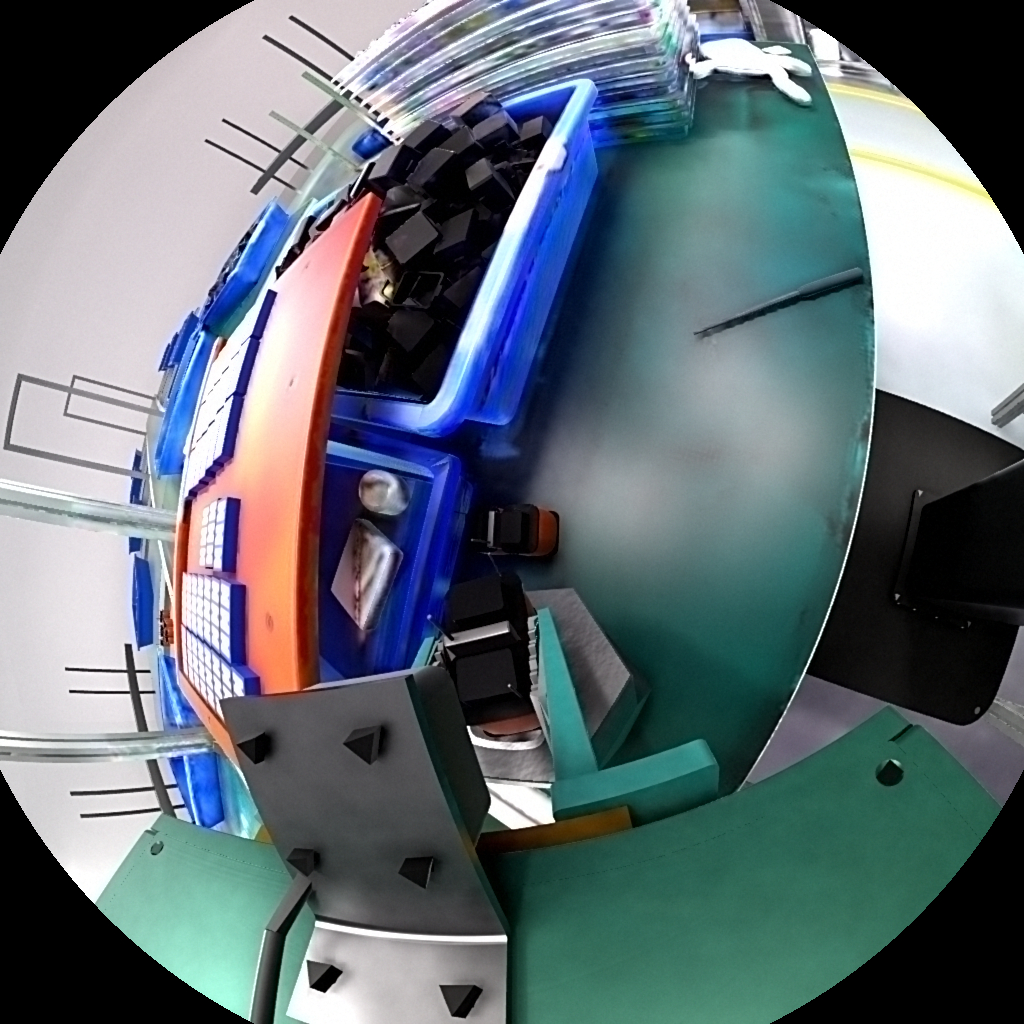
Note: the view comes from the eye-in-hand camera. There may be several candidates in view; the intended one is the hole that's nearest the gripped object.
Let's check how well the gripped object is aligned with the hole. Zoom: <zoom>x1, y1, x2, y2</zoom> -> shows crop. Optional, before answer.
<zoom>340, 510, 620, 790</zoom>
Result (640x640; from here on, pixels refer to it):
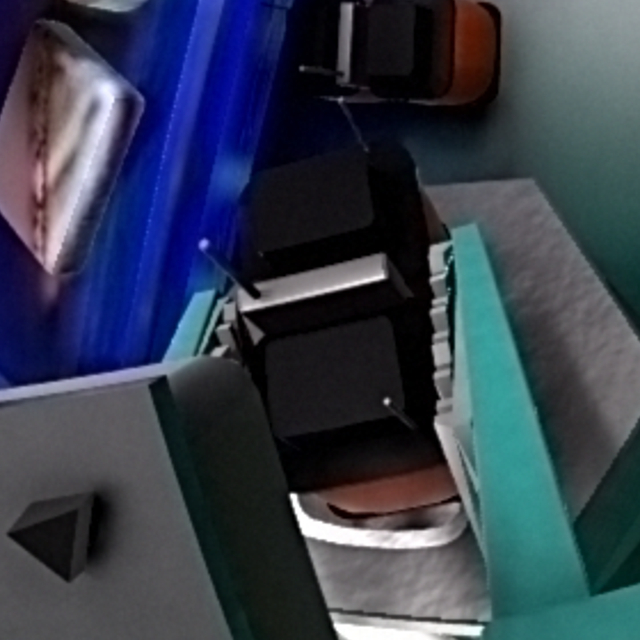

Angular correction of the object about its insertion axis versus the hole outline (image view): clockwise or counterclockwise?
clockwise

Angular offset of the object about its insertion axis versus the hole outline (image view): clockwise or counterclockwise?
counterclockwise

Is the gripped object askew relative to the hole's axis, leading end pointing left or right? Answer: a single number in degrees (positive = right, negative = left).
-3.0

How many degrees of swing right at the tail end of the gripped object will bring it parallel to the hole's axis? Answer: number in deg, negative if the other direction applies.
-3.0

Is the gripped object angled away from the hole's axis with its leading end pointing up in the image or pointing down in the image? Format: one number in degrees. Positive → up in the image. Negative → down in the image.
3.1

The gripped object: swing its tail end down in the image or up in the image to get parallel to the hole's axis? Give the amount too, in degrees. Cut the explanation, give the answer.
Up, 3.1°

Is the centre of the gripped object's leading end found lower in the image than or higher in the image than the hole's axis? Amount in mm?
Lower, 0.6 mm

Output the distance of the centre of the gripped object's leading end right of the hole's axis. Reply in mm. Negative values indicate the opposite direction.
4.0

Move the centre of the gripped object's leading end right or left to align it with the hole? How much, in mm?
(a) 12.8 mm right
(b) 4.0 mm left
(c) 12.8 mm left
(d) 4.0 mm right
b

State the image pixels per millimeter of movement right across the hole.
5.2

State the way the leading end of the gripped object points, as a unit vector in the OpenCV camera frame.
[0.26, 0.63, 0.73]

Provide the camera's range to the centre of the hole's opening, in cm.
17.1 cm

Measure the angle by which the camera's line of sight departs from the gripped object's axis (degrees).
23.1°

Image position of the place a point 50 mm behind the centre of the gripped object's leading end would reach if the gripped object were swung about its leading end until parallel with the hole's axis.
[270, 231]

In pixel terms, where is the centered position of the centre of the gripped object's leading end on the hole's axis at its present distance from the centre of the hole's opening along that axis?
[370, 364]

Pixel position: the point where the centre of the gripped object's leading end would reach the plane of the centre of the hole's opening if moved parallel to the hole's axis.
[412, 385]
